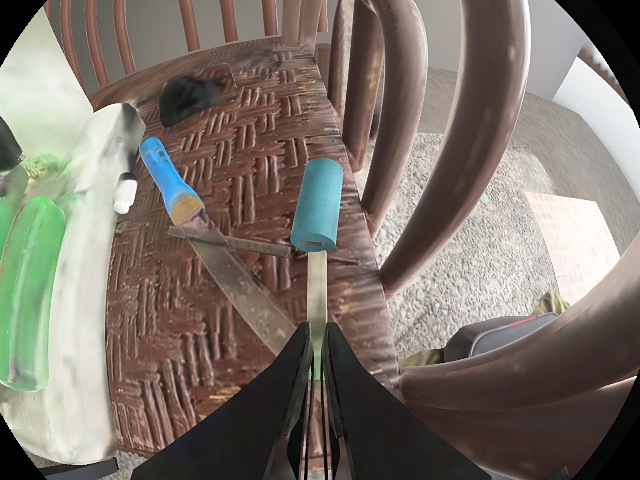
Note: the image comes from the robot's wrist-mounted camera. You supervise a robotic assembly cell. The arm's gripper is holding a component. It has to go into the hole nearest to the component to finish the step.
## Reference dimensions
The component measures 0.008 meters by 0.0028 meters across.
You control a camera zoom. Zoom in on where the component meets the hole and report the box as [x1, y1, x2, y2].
[270, 210, 370, 310]
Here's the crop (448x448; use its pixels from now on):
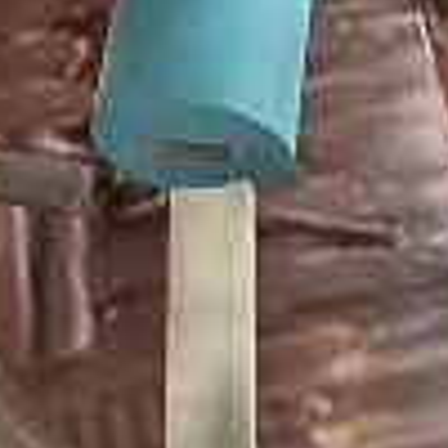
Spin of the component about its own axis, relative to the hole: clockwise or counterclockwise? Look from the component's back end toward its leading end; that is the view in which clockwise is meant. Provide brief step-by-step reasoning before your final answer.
Across its leading end, its midline runs from (174, 193) to (250, 185)
Matched to the hole, that would run from (172, 189) to (251, 189)
So it's rolled about 13° counterclockwise
=> Counterclockwise
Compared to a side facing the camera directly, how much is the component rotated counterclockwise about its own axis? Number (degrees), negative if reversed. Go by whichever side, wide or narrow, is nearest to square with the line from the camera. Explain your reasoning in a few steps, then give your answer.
Across its leading end, its midline runs from (174, 193) to (250, 185)
Square to the camera, that would run from (172, 189) to (251, 189)
So it's rolled about 15° counterclockwise
=> 15
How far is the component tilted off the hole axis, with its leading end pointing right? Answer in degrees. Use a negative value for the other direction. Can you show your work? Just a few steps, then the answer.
Leading end at (212, 189)
20 mm back along its center line: (211, 380)
If it were straight, that would be at (184, 378)
The difference has a component of 27.0 px right
At about 10.44 px/mm, that's 27.0 / 10.44 = 2.6 mm
Its back end leans asin(2.6 / 20) = 7° that way, so its leading end points left
=> -7
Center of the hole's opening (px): (190, 149)
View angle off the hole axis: 64°
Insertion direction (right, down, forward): [0.13, -0.88, 0.45]
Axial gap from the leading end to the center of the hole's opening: 3.1 mm
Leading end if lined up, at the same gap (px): (185, 177)
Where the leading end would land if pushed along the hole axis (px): (216, 162)
